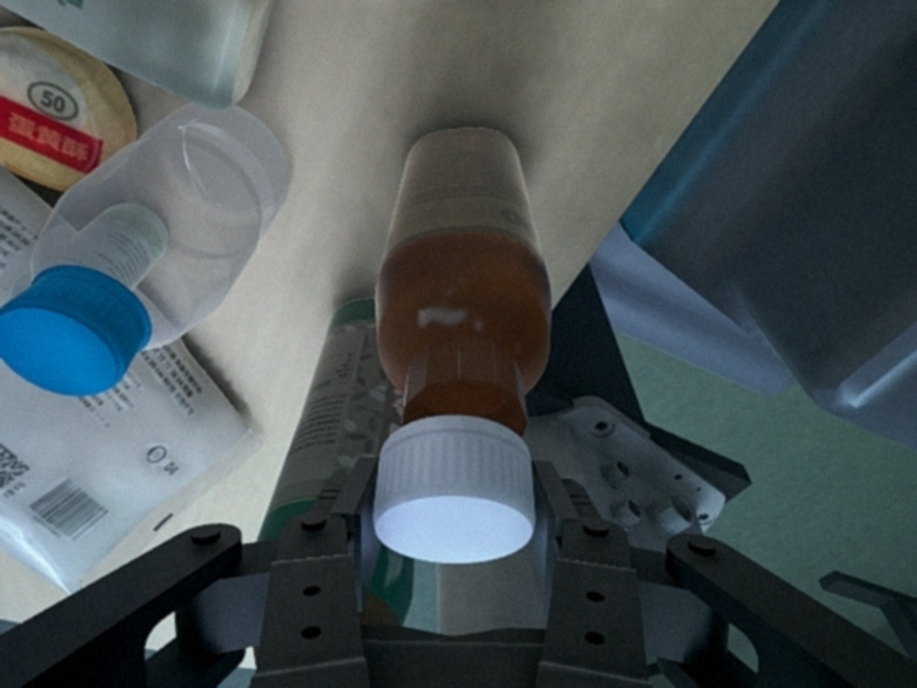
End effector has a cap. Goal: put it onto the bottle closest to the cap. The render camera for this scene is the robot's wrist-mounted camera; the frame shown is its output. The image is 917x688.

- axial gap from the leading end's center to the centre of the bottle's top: 5.7 mm
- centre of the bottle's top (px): [463, 425]
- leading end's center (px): [455, 455]
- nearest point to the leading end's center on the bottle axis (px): [464, 441]
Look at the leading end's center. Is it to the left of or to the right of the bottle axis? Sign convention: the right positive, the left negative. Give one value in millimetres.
-2.2
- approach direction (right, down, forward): [0.01, -0.61, 0.79]
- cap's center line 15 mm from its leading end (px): [454, 509]
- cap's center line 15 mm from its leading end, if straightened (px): [454, 504]
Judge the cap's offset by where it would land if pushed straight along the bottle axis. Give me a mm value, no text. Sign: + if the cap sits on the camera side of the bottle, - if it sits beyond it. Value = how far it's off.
-5.5
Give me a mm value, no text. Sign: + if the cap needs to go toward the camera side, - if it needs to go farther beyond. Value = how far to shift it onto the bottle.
5.5
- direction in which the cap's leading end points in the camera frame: [0.01, -0.74, 0.67]
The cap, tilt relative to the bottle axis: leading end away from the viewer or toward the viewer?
toward
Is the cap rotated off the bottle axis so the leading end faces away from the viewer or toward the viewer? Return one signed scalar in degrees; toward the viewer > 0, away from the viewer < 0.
10
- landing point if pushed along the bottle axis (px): [455, 439]
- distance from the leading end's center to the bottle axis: 5.9 mm
